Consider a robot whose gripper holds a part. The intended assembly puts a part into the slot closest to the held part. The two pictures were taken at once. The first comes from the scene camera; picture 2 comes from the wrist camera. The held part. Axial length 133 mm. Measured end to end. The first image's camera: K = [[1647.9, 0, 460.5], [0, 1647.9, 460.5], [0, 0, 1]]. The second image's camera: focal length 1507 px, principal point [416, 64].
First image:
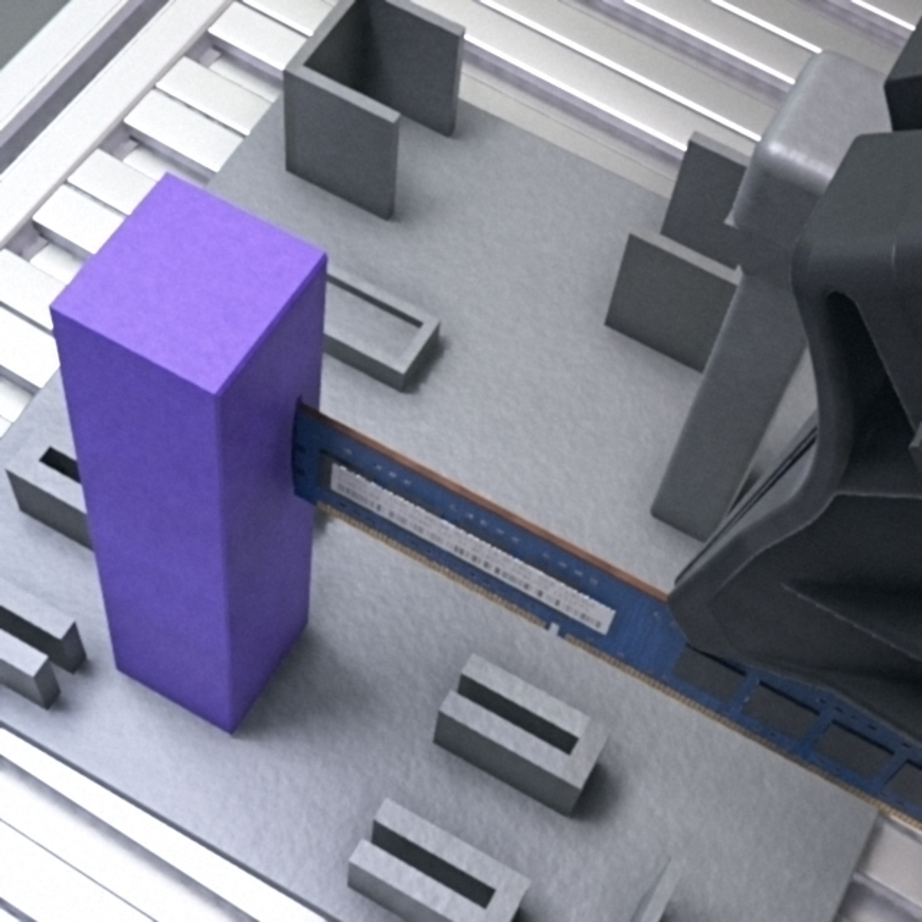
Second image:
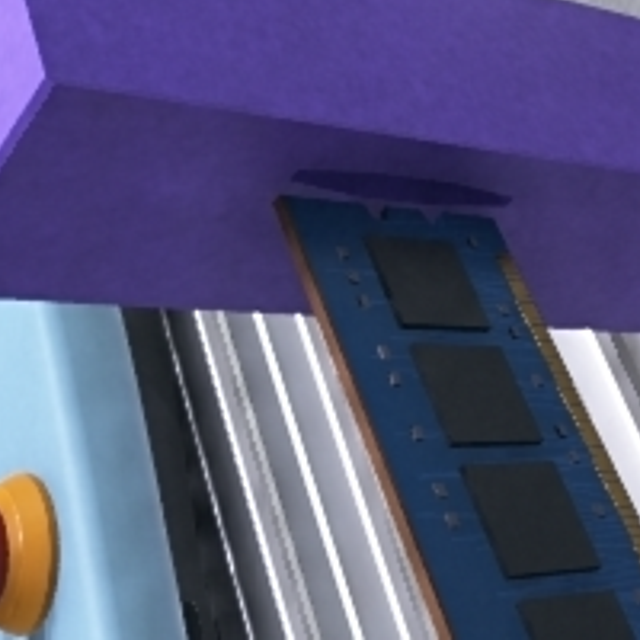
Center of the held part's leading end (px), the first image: [297, 450]
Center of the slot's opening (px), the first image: [297, 443]
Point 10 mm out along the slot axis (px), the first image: [344, 468]
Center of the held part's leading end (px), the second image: [389, 210]
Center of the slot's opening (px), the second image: [407, 190]
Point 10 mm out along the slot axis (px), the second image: [440, 263]
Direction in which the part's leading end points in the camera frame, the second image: [-0.35, -0.73, 0.59]
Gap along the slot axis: 1 mm
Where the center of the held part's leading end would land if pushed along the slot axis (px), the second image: [384, 200]
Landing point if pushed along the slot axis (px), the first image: [291, 446]

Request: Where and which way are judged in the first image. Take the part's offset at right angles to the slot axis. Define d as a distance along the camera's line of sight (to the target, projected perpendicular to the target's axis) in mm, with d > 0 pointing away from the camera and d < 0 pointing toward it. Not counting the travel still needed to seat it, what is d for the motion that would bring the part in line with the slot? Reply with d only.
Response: 3

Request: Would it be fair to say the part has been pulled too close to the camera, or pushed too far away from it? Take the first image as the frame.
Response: pulled

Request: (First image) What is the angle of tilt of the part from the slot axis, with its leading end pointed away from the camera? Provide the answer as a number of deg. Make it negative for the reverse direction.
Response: -1
